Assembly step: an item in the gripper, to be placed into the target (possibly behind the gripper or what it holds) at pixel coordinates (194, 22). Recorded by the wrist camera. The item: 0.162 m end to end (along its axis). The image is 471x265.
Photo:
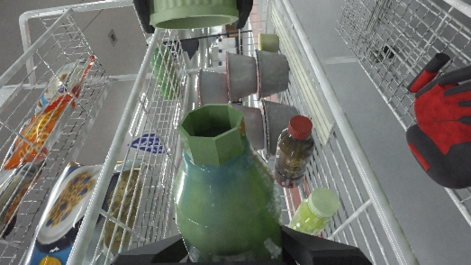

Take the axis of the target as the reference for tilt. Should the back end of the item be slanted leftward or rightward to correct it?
It should be slanted leftward.

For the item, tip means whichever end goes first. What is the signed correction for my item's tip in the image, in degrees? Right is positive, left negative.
5°

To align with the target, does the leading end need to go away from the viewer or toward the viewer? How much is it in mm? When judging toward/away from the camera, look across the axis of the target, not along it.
Hard to tell from this view: somewhere between 3.0 mm toward and 7.0 mm away. A closer look or another angle would help.

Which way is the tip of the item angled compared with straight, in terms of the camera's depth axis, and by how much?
Toward the camera, 17°

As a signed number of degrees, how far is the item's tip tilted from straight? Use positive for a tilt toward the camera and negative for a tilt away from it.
+17°
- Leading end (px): (210, 119)
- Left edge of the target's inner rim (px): (155, 26)
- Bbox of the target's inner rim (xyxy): [155, 15, 233, 28]
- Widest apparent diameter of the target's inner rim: 78 px
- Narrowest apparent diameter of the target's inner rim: 12 px
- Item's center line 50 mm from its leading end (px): (226, 201)
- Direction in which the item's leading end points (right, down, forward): [-0.16, -0.86, -0.48]
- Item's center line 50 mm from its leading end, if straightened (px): (220, 227)
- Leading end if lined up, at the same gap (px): (204, 120)
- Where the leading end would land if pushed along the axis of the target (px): (201, 22)
